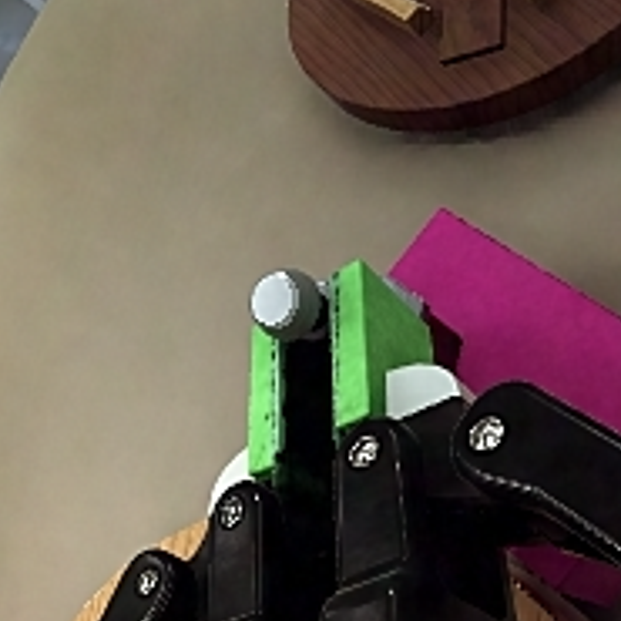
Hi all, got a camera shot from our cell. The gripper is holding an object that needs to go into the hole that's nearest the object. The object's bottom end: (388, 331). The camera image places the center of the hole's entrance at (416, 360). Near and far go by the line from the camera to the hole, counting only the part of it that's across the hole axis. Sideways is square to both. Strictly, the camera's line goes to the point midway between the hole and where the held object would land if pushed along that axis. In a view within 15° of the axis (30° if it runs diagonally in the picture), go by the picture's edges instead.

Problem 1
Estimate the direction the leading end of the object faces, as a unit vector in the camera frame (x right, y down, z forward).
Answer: [0.46, 0.27, 0.85]
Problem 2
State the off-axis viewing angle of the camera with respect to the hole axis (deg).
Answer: 36 degrees
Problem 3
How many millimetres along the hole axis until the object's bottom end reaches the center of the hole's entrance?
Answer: 16.4 mm
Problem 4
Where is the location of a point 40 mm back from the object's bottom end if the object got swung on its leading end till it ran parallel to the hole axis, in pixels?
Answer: (270, 239)
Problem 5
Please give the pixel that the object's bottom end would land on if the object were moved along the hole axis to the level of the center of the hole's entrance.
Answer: (426, 360)
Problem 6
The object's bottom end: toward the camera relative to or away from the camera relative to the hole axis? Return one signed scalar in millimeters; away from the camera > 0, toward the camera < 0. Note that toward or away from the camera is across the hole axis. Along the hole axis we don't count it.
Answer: -1.9
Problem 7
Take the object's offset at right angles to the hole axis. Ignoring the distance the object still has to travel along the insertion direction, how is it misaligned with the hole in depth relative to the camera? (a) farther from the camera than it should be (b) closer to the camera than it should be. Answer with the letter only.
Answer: b
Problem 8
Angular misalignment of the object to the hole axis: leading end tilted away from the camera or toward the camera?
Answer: away
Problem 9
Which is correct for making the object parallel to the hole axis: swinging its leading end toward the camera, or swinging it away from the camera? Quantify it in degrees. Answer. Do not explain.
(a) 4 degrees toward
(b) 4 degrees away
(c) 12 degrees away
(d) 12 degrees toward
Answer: d
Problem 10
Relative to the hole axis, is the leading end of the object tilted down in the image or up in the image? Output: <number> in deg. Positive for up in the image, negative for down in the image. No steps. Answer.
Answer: 11
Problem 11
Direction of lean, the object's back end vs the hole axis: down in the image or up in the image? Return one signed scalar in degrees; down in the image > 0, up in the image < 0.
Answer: 11
